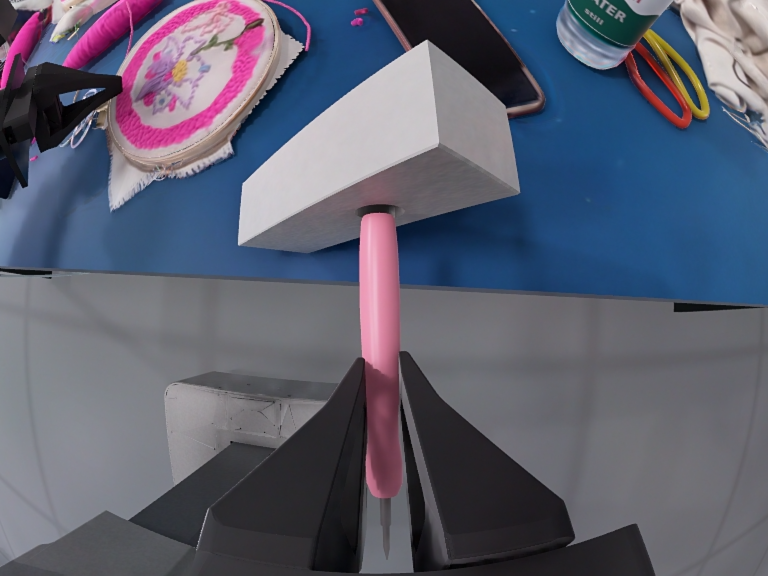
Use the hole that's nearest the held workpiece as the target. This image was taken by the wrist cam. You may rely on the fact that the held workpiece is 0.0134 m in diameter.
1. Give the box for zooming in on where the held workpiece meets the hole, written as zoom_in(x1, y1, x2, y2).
zoom_in(280, 160, 520, 400)
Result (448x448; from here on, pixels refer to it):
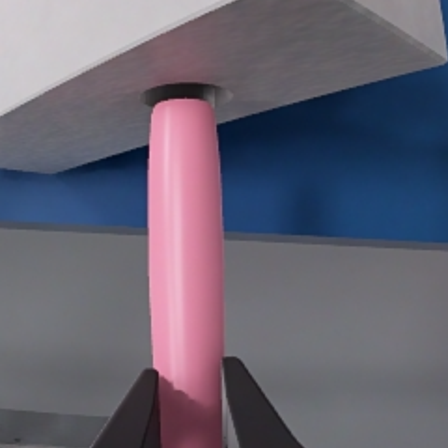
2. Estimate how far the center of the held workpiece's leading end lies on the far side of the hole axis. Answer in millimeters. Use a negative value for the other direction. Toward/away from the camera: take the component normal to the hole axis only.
-4.4
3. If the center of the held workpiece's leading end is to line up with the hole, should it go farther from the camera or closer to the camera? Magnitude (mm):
4.4 mm farther
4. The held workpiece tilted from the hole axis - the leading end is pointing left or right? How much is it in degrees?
0°
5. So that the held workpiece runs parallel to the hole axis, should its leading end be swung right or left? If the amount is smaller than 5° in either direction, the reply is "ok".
ok
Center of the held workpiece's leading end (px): (183, 106)
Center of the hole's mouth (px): (185, 97)
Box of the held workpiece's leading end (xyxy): [151, 97, 214, 115]
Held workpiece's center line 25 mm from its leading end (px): (186, 241)
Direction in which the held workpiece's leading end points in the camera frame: [-0.02, -1.00, 0.07]
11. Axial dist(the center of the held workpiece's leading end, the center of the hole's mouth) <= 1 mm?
No
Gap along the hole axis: 3.2 mm
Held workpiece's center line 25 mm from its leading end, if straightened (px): (185, 241)
